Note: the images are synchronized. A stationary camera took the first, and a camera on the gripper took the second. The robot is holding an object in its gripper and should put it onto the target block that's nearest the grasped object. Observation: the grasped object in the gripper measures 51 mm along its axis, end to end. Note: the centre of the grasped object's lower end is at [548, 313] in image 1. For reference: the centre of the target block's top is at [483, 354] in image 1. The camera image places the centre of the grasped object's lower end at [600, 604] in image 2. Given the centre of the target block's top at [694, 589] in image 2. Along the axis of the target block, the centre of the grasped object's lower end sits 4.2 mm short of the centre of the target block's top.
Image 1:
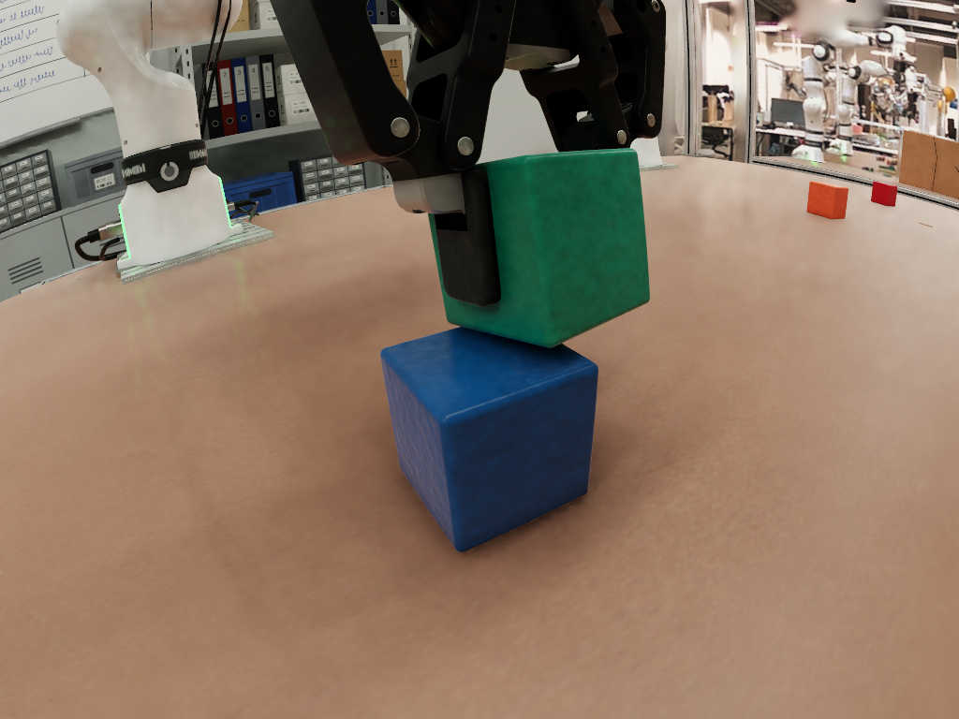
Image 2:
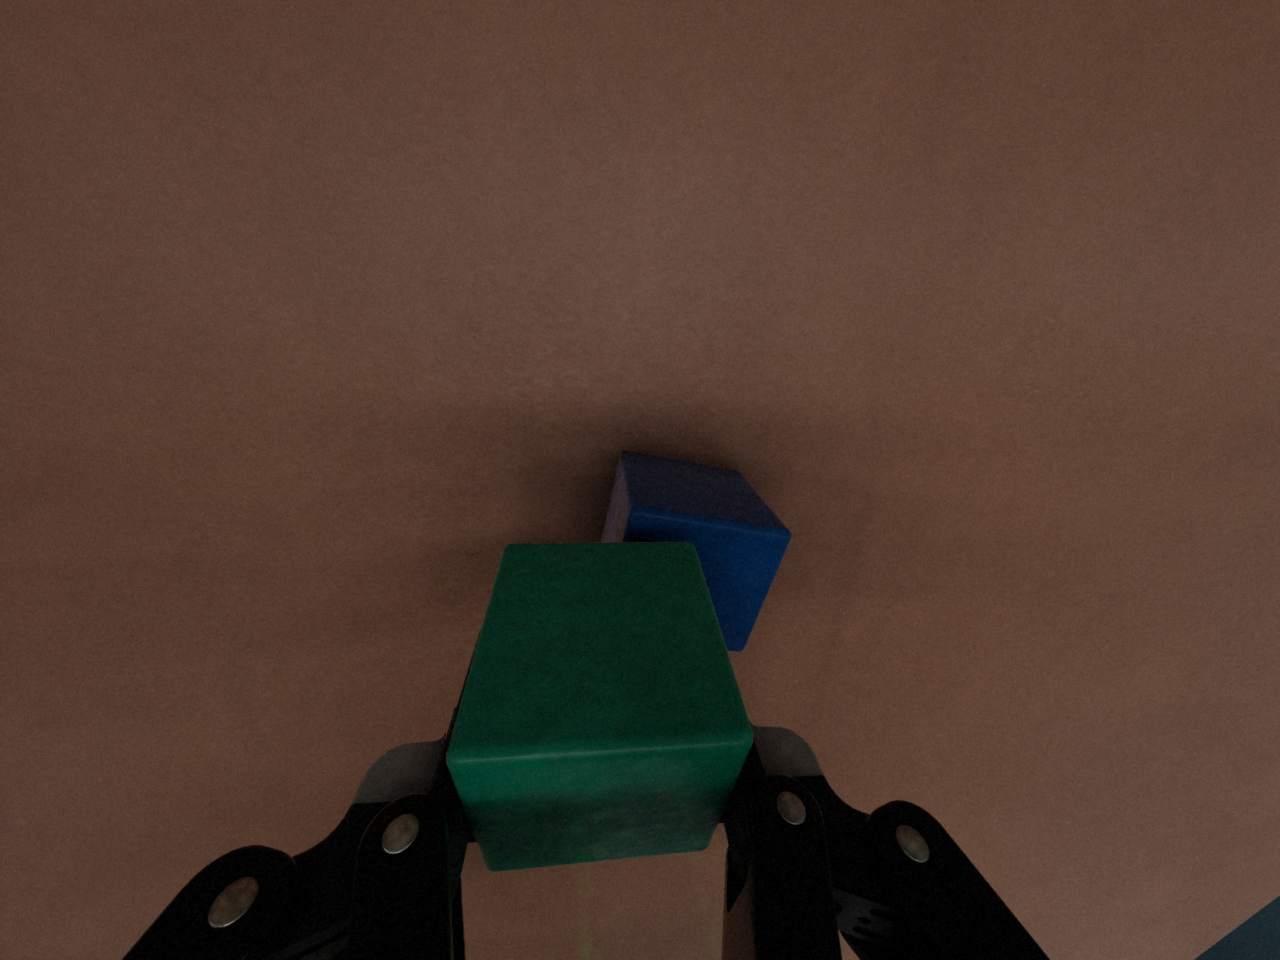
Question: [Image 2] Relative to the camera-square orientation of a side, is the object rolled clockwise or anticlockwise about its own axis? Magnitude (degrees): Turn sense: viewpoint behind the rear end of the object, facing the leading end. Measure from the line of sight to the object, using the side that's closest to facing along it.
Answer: 1.6° clockwise

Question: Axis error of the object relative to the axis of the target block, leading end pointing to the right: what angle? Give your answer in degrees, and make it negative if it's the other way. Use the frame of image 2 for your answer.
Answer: 1.5

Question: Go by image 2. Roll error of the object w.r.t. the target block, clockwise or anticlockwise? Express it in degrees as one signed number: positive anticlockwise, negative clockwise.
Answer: 9.8

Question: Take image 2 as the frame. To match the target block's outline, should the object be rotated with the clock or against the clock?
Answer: with

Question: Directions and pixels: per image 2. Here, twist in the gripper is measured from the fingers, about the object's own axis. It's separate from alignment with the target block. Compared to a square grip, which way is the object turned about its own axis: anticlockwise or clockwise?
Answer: Anticlockwise

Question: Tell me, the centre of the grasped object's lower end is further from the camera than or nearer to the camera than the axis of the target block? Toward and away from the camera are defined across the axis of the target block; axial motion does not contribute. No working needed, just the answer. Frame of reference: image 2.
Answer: Nearer

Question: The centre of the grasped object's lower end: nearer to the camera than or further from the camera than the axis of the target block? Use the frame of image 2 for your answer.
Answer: Nearer

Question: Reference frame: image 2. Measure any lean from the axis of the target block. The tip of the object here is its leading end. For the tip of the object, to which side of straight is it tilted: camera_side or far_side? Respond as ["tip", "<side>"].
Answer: ["tip", "camera_side"]
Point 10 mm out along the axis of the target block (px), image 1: [481, 323]
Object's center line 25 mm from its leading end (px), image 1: [539, 238]
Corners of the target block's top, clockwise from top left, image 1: [378, 347], [510, 311], [601, 363], [442, 419]
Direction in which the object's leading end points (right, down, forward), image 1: [0.15, 0.92, 0.35]
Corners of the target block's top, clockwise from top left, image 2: [632, 508], [795, 534], [743, 655], [599, 641]
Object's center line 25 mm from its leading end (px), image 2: [601, 686]
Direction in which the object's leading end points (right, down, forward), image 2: [-0.09, -0.53, 0.84]
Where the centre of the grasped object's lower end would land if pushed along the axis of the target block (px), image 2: [600, 594]
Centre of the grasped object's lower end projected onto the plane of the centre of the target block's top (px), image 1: [548, 325]

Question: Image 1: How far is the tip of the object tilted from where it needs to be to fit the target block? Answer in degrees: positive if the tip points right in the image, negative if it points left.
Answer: +6.0°

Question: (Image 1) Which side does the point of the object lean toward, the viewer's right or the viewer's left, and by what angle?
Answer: The viewer's right, 6.0°
